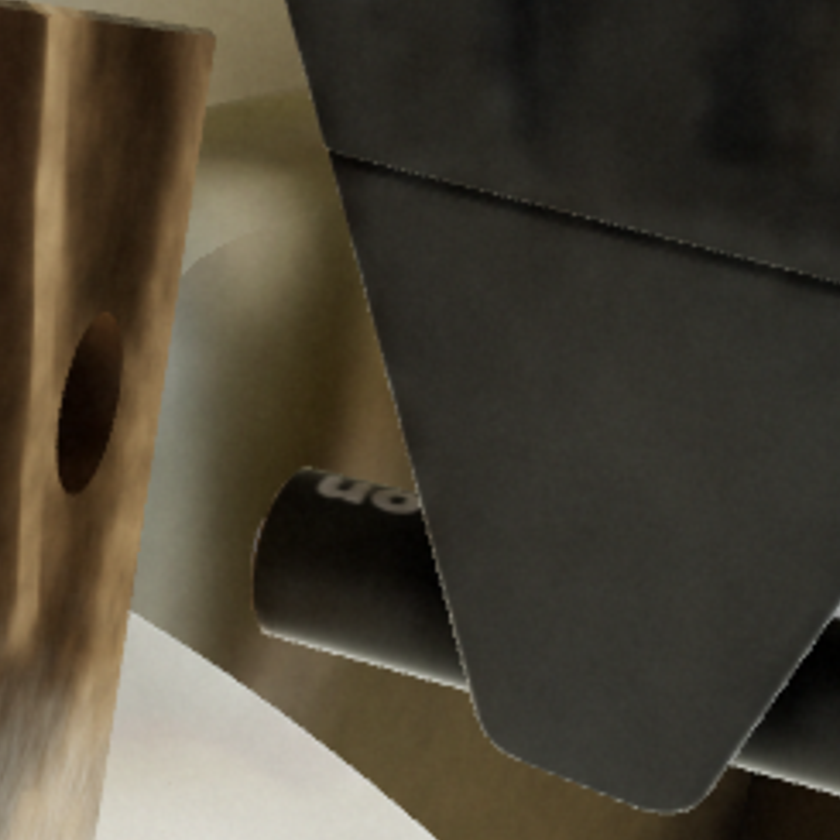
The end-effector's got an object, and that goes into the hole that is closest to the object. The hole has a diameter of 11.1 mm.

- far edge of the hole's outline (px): (116, 411)
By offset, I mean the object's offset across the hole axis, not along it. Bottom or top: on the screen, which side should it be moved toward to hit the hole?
top
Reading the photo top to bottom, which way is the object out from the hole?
Toward the bottom
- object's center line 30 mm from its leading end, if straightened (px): (813, 666)
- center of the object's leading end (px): (263, 544)
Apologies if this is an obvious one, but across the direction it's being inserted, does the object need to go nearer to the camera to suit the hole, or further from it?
nearer
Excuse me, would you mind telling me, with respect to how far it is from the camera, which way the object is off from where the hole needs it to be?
Too far from the camera
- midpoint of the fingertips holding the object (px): (605, 699)
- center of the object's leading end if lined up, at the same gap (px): (264, 438)
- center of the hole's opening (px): (90, 404)
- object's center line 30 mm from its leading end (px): (808, 683)
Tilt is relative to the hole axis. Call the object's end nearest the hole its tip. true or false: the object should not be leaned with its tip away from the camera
true
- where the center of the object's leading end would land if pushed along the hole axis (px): (97, 507)
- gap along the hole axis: 10.6 mm
